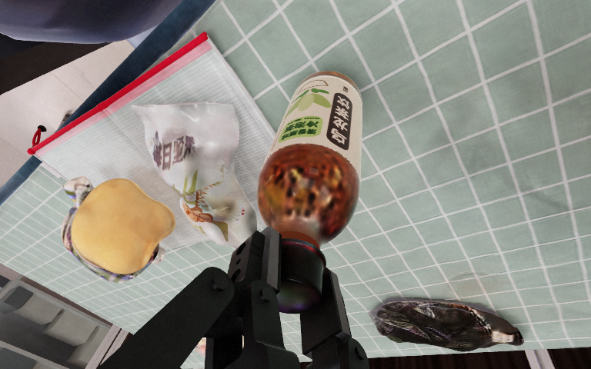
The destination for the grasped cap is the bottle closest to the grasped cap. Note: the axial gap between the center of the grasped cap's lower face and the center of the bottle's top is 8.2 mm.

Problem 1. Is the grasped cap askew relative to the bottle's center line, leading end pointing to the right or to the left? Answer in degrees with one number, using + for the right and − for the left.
-3

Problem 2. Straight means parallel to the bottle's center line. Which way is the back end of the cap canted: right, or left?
It's canted right.

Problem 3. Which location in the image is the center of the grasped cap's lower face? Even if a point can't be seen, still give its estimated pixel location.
[292, 260]

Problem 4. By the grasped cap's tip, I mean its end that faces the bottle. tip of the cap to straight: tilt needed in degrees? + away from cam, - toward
-3°

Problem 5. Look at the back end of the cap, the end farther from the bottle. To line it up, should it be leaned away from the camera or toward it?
Away

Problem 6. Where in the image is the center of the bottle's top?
[295, 247]

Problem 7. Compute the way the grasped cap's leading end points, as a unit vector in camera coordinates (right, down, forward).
[0.12, -0.62, 0.77]

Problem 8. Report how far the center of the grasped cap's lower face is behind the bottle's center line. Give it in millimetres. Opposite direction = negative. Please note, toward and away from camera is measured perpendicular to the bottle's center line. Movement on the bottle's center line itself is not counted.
0

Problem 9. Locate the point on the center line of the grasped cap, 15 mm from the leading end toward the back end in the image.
[289, 286]

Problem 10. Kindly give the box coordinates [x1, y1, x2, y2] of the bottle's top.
[270, 230, 320, 262]

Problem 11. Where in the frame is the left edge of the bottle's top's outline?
[270, 241]

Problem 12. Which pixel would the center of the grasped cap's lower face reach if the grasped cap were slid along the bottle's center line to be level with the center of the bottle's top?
[295, 247]

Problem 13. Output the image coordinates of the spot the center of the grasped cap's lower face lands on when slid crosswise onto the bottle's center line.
[292, 260]
